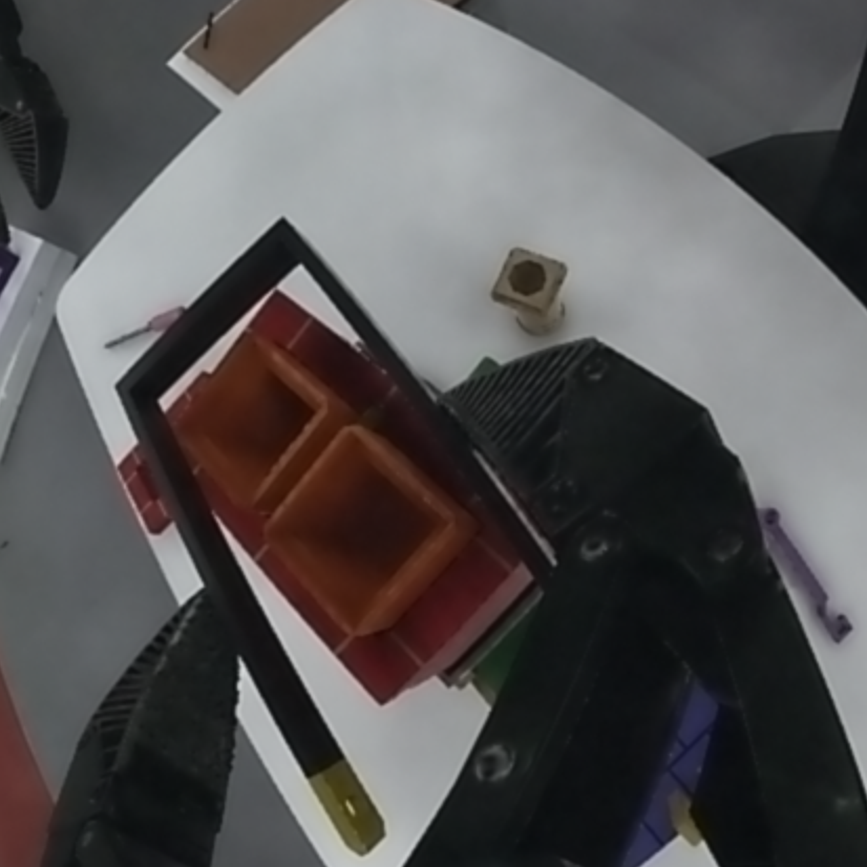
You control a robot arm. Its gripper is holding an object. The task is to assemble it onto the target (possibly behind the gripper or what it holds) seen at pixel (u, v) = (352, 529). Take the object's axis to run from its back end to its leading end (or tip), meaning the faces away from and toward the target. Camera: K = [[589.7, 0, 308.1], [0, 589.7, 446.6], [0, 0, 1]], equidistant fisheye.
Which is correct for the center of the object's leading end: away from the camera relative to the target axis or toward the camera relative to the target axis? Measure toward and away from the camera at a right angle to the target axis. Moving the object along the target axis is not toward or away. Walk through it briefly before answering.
Leading end at (341, 518), target at (352, 529)
Gap along the axis ≈ 2.0 mm
Pushed straight on, it lands at (344, 518)
Its miss has a component of 9.1 px away from the camera
Scale that way ≈ 3.48 px/mm
Offset = 9.1 / 3.48 = 2.6 mm
So: Away
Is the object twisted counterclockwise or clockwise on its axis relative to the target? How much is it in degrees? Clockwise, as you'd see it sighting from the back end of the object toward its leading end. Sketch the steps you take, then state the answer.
Across its leading end, its midline runs from (219, 319) to (503, 779)
Matched to the target, that would run from (186, 357) to (560, 739)
So it's rolled about 12° clockwise
So: 12° clockwise
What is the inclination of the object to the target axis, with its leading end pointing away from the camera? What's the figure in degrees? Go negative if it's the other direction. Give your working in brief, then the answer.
If it were straight, the object would be seen about 26° from end-on
It's seen about 26° from end-on
Its back end leans 26 - 26 = 0°
So: 0
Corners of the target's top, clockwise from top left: (350, 416), (466, 522), (353, 645), (255, 533)
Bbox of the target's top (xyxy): [255, 416, 466, 645]
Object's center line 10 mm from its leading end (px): (323, 514)
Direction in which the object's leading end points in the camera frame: [0.49, 0.18, 0.86]
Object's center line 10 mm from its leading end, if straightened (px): (323, 514)
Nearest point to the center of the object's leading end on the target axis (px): (349, 528)
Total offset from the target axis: 3.6 mm
